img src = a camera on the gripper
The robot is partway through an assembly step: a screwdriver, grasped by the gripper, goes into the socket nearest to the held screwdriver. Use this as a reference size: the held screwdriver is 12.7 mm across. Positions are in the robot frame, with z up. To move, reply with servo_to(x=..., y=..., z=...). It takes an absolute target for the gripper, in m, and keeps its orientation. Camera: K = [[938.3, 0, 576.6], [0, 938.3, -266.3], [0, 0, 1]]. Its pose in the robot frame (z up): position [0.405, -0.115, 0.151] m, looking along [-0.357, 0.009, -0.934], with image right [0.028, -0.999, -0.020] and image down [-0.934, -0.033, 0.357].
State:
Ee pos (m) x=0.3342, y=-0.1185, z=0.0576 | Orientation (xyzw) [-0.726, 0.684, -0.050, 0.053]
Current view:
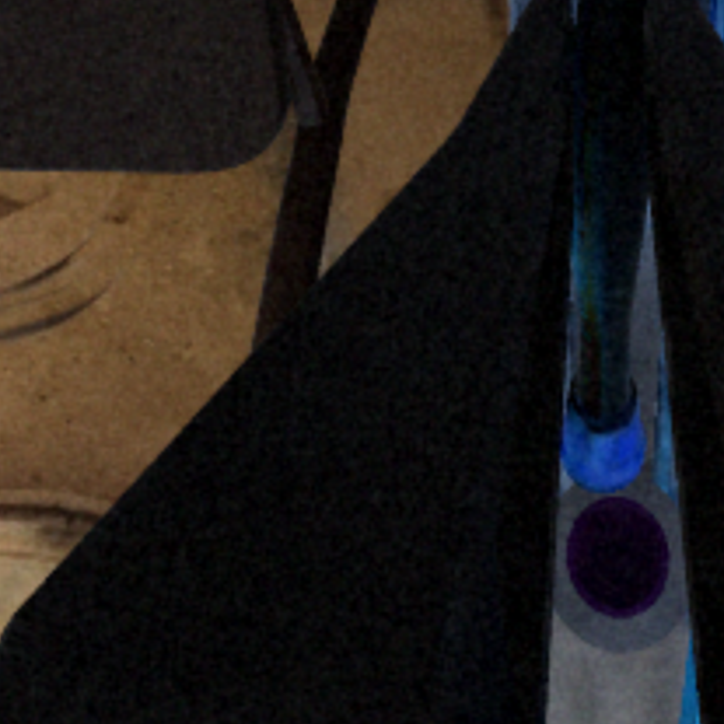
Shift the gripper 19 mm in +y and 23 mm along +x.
servo_to(x=0.3572, y=-0.0995, z=0.0576)

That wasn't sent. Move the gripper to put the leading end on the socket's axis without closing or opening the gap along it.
servo_to(x=0.3342, y=-0.1219, z=0.0580)
